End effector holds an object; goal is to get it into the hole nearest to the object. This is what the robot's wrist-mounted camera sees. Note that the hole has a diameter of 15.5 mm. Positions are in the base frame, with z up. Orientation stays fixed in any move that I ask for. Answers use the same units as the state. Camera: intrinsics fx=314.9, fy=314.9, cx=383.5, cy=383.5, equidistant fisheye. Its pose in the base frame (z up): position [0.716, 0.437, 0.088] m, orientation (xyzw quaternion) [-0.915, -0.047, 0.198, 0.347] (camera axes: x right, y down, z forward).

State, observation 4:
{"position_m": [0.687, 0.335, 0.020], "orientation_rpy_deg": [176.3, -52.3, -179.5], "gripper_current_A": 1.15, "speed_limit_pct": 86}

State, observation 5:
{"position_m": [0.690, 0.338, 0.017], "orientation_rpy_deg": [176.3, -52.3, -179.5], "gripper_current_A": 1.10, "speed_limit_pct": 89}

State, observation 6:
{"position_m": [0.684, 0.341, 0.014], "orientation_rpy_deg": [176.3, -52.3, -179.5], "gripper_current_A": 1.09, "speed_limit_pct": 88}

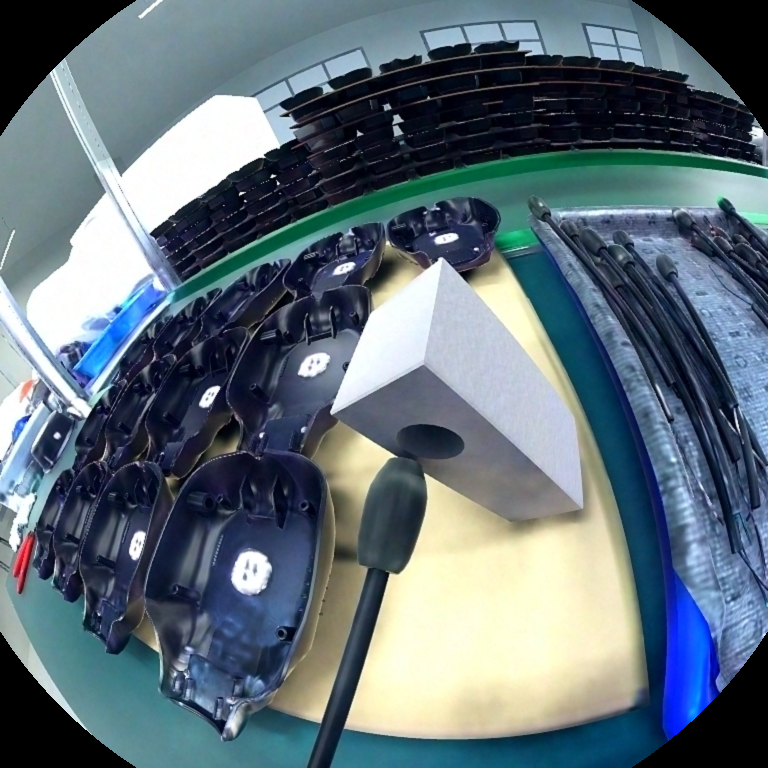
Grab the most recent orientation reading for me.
[176.3, -52.3, -179.5]
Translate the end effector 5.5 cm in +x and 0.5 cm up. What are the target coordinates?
[0.739, 0.341, 0.019]
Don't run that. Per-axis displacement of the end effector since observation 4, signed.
[-0.003, 0.006, -0.006]
